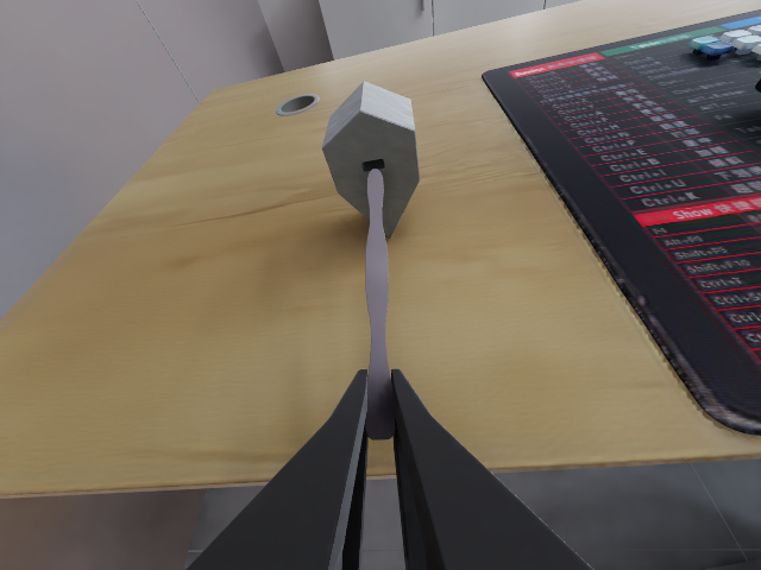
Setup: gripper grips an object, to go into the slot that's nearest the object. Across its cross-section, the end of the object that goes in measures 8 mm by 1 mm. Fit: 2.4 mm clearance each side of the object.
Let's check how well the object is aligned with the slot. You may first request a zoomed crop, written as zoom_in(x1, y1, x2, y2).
zoom_in(320, 110, 440, 230)
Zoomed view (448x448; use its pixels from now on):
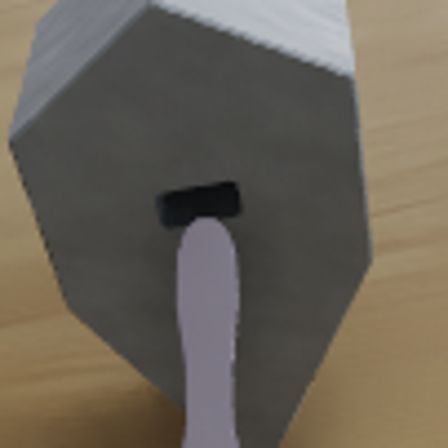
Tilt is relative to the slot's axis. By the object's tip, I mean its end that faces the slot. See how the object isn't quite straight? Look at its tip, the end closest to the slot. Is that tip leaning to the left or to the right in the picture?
Left
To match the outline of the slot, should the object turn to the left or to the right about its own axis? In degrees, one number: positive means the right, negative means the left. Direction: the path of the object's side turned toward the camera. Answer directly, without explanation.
-9
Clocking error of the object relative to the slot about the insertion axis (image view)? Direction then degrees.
CW 9 deg
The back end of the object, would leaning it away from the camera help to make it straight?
No
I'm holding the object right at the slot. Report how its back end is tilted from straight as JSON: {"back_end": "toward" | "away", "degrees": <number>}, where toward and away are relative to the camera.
{"back_end": "away", "degrees": 11}
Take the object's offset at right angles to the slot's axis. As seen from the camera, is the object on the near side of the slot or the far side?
near
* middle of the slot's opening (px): (198, 205)
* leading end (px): (205, 219)
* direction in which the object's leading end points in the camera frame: [-0.02, -0.90, 0.44]
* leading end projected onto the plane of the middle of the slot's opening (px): (207, 147)
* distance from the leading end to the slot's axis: 9 mm
